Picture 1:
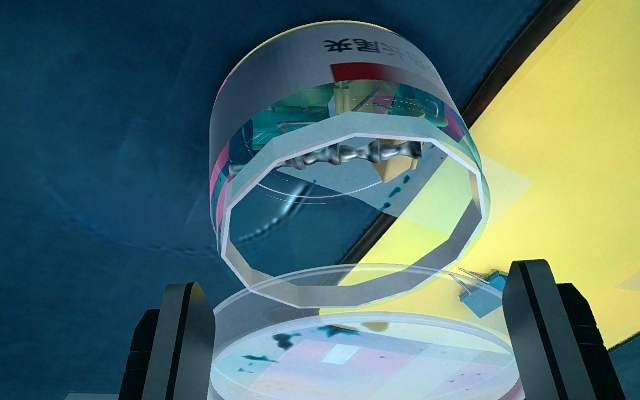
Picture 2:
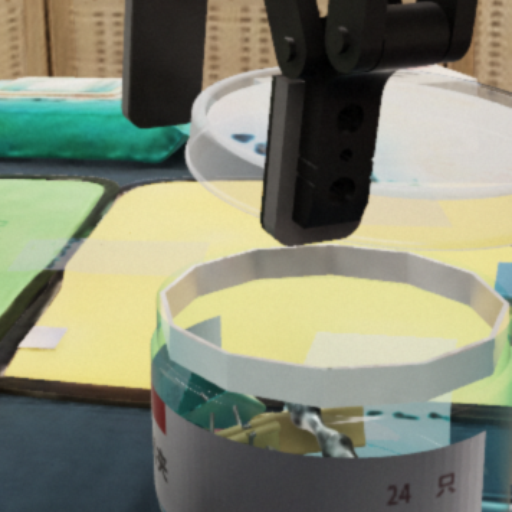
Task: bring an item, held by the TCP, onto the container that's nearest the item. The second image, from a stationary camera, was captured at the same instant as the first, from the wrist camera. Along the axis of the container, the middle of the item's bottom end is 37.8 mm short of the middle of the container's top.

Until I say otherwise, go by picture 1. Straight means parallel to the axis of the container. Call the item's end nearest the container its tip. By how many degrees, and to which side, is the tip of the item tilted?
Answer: 8.7° to the right
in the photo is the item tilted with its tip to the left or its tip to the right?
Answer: right
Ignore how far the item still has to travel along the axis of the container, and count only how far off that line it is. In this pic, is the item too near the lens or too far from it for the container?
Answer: Too far
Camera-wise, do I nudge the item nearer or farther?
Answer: nearer
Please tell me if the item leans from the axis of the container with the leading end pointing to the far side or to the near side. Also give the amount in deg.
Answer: near side, 1.5 degrees
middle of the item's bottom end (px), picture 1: (361, 351)
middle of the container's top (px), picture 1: (356, 236)
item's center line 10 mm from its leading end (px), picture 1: (363, 382)
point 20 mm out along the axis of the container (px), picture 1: (368, 283)
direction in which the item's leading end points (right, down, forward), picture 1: [0.00, -0.76, 0.65]
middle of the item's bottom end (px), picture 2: (376, 167)
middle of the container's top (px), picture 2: (326, 297)
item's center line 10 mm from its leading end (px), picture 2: (381, 132)
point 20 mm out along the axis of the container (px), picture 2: (327, 230)
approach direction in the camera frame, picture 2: [0.06, 0.95, 0.29]
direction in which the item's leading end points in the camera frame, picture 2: [-0.02, 0.91, 0.41]
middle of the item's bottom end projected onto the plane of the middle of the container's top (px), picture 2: (373, 298)
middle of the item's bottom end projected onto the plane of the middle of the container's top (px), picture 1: (341, 258)
